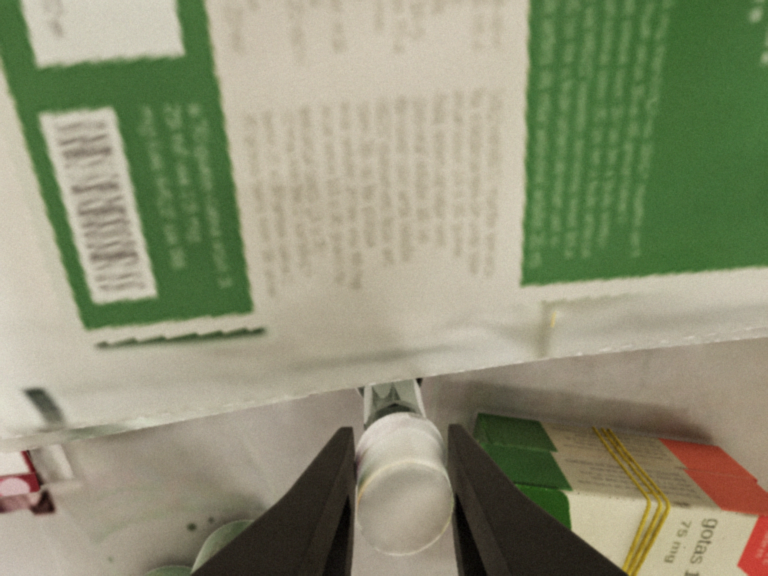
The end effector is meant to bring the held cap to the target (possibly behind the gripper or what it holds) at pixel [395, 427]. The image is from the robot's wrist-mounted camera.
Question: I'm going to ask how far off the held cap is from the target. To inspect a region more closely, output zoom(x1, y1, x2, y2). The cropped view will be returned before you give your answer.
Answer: zoom(290, 286, 580, 576)
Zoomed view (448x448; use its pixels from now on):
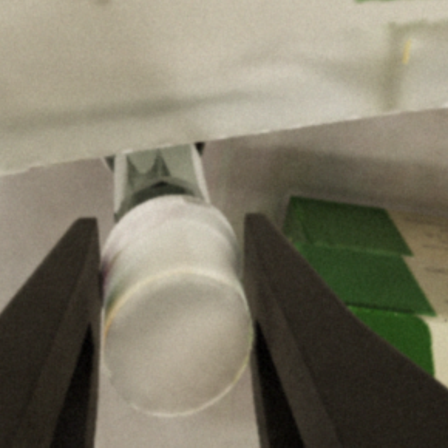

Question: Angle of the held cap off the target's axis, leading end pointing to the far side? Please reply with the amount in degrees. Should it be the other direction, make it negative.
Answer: +15

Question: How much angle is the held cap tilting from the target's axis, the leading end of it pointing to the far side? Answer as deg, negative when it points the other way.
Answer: +15

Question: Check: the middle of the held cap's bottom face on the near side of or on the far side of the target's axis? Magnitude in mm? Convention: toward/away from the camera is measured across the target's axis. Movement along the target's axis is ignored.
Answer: 2 mm to the near side

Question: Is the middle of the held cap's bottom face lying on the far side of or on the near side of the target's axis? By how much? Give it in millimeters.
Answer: 2 mm to the near side

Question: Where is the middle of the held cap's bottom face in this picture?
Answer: (168, 259)

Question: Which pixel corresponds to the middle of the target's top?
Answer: (163, 218)

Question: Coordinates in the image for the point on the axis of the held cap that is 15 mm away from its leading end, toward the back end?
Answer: (172, 296)

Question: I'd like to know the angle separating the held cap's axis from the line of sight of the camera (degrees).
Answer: 19

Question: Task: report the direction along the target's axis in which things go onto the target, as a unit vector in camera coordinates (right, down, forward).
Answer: [-0.03, -0.27, 0.96]

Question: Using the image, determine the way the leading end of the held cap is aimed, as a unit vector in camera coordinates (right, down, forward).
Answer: [-0.01, -0.01, 1.00]

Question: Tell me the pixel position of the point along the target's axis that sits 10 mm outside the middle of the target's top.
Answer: (166, 251)

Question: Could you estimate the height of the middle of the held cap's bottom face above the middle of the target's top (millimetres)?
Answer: 15

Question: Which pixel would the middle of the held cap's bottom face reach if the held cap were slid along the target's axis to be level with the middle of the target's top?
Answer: (163, 208)

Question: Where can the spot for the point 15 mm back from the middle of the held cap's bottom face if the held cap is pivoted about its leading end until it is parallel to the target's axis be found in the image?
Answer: (174, 323)

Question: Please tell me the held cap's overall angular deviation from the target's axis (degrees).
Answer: 15
